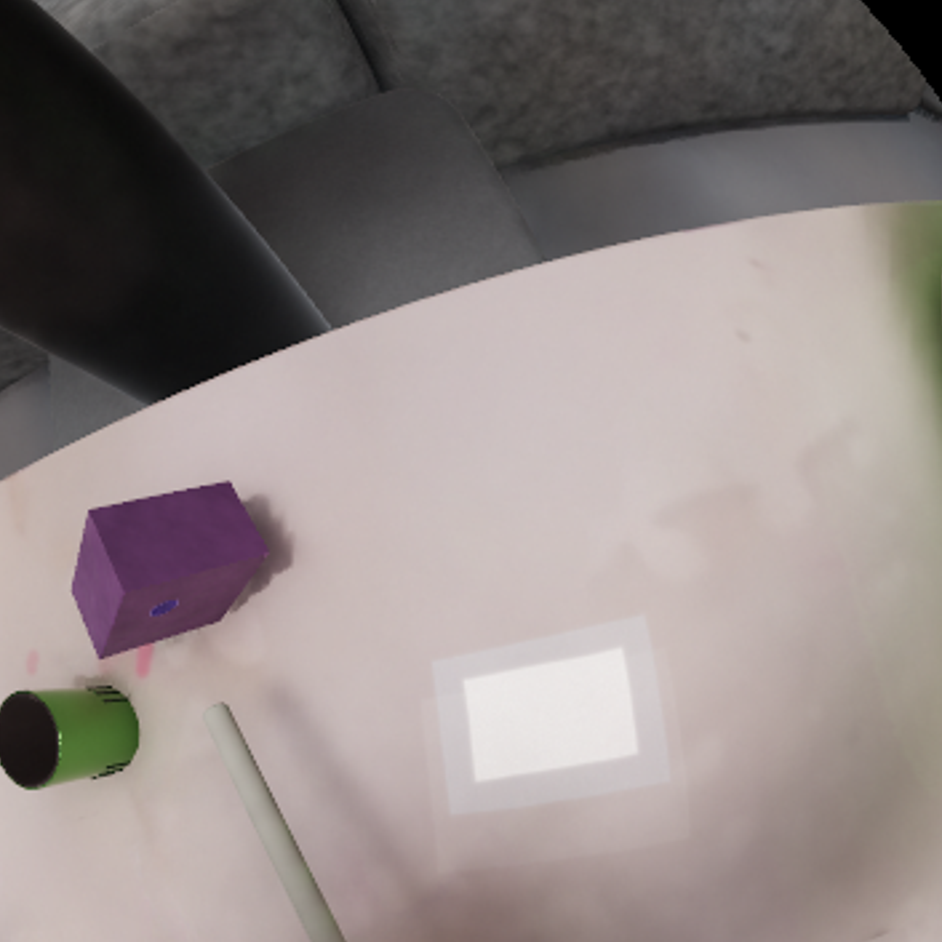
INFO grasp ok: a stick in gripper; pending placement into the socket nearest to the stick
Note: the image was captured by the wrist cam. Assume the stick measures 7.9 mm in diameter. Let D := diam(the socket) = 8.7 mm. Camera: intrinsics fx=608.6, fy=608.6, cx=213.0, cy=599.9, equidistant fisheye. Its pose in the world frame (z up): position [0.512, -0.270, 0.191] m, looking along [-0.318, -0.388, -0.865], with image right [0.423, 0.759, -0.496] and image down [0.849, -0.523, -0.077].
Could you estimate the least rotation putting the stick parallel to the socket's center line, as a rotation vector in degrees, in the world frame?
[0, 10, -5]
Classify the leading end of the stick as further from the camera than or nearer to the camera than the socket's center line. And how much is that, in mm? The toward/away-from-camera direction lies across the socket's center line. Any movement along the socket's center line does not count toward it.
Can't tell exactly from this view: somewhere between 4.0 mm nearer and 6.0 mm further. A closer look or another angle would help.
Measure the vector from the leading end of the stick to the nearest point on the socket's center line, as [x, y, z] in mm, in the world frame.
[0.0, -1.4, -1.1]
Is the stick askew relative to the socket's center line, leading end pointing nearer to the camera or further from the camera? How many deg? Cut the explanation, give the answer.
Further, 11°
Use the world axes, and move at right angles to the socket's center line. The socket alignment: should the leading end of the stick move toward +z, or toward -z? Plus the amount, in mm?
-z, 1.1 mm
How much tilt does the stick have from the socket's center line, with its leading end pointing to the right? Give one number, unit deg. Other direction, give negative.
0
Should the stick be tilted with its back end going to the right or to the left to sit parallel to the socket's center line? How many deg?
0°
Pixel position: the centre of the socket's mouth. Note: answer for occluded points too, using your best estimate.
(164, 608)
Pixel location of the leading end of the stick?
(214, 709)
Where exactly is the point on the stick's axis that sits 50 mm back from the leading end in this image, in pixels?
(293, 872)
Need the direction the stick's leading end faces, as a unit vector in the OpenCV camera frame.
[-0.40, -0.77, 0.49]
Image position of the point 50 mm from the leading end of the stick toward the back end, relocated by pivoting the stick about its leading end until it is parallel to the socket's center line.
(292, 871)
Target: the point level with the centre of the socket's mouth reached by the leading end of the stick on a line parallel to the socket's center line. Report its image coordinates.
(165, 605)
